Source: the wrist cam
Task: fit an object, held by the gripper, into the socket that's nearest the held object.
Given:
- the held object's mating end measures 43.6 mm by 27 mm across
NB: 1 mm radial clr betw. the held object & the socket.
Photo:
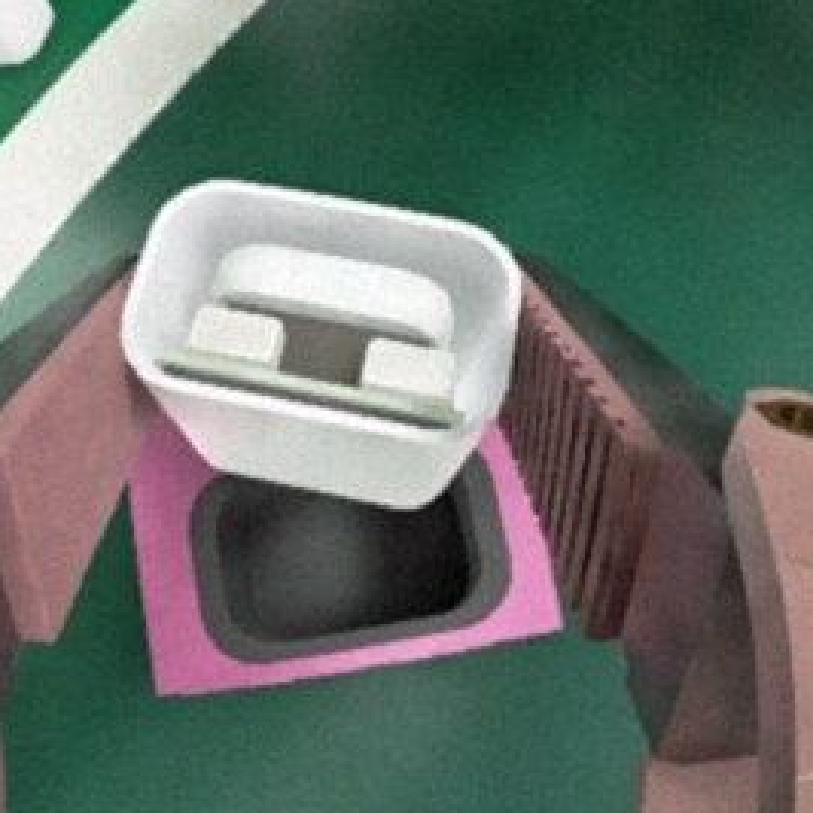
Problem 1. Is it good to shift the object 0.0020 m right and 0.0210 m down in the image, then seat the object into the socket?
No. Swing the object's tail end 5.0° left, pivoting on its leading end. Roll it 22.3° counterclockwise, as seen from its tail end. Then make that move, and push it straight in.

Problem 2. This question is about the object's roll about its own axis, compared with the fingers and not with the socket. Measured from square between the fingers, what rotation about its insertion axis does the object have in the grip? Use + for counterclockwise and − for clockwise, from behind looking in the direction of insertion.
-12.7°

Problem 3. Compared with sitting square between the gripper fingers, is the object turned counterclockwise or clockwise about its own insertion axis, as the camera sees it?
Clockwise

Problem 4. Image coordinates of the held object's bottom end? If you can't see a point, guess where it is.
(328, 415)

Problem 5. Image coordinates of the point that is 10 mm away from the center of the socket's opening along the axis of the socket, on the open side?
(341, 542)

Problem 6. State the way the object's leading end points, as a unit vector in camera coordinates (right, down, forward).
[0.01, 0.26, 0.96]

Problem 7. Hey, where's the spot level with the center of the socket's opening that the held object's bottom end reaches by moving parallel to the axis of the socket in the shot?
(335, 432)

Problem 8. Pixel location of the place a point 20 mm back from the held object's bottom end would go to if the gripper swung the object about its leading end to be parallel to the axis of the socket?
(313, 379)

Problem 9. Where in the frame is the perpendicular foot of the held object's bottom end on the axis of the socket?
(340, 541)
